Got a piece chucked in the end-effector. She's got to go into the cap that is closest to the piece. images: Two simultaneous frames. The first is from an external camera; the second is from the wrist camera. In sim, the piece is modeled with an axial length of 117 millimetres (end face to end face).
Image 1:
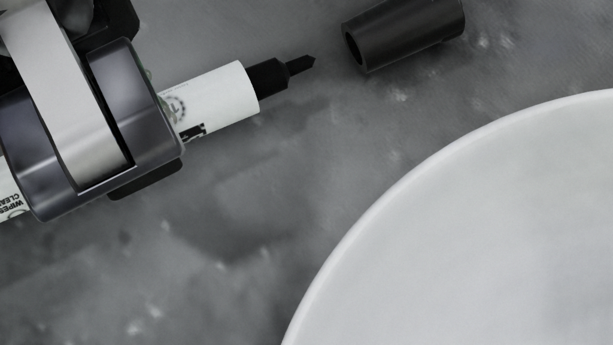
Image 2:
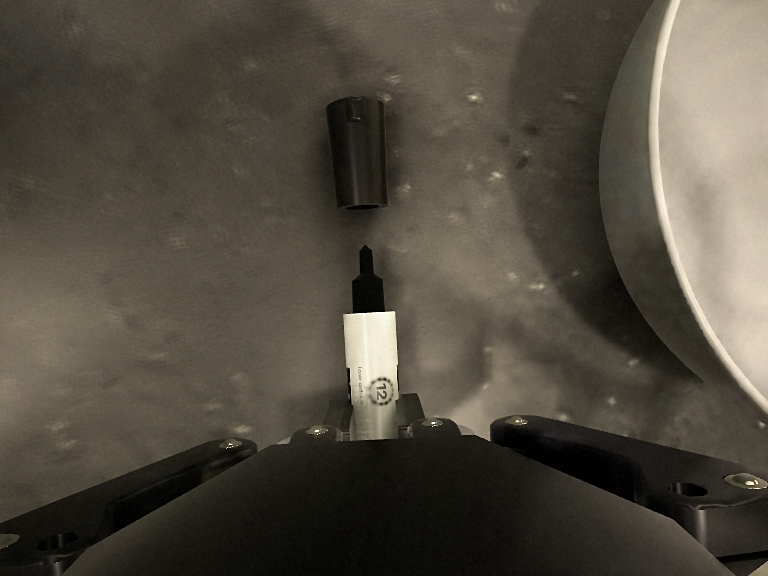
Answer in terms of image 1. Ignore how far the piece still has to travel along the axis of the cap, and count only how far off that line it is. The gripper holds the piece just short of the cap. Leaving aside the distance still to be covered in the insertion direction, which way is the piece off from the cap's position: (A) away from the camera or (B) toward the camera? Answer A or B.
B
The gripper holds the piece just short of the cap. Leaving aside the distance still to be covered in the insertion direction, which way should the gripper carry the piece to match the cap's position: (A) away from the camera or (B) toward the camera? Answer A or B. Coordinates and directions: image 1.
A
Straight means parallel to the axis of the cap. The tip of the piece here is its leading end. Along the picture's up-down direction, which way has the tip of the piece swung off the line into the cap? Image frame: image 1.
Downward
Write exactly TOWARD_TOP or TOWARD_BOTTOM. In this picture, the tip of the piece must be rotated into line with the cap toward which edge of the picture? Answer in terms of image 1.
TOWARD_TOP
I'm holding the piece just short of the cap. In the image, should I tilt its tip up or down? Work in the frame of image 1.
Up
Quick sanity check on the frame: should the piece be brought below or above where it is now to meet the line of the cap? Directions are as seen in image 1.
Below
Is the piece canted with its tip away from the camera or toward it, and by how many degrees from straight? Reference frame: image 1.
Tip away from the camera, 2°
